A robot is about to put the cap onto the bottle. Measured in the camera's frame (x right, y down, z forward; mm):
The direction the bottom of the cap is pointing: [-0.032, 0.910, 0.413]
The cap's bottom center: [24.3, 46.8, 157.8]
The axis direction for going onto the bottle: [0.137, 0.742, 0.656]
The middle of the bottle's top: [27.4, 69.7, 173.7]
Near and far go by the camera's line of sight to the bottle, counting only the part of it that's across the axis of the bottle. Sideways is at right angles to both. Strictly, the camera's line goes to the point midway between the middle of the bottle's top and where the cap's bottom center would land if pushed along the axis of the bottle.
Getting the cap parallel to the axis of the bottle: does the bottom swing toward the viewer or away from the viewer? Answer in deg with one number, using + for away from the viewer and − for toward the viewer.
18

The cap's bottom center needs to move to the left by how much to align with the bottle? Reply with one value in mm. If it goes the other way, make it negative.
0.6

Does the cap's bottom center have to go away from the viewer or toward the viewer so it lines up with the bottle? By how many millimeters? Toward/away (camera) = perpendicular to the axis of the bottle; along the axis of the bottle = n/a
3.3 mm toward

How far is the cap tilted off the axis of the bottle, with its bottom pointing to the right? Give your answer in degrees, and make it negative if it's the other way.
-8
